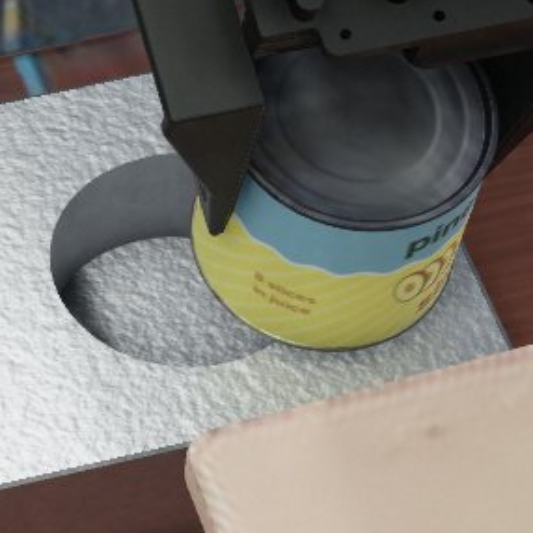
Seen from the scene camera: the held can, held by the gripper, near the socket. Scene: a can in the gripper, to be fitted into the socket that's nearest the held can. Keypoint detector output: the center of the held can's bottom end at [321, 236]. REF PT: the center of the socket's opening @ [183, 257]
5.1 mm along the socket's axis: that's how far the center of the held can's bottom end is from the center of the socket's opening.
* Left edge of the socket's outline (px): [49, 239]
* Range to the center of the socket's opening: 69.7 cm
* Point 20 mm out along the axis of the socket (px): [188, 205]
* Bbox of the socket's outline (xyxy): [50, 153, 318, 366]
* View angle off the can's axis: 33°
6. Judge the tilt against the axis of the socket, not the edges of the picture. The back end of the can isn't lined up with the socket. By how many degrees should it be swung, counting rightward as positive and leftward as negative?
-3°
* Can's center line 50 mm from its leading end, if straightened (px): [344, 101]
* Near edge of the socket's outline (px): [166, 365]
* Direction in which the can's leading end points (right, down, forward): [-0.03, 0.46, 0.89]
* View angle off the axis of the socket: 38°
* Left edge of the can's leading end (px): [190, 215]
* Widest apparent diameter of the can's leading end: 267 px
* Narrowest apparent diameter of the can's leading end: 224 px
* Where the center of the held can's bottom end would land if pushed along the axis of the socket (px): [319, 249]
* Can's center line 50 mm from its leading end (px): [354, 122]
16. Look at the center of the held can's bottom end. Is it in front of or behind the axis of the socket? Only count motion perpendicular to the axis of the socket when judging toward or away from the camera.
Behind
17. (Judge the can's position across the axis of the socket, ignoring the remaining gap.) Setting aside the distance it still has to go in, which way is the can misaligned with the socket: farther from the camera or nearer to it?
Farther
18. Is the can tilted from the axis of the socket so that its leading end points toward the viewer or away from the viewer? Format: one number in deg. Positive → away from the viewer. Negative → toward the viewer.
+6
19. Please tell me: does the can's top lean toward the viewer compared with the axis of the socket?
Yes
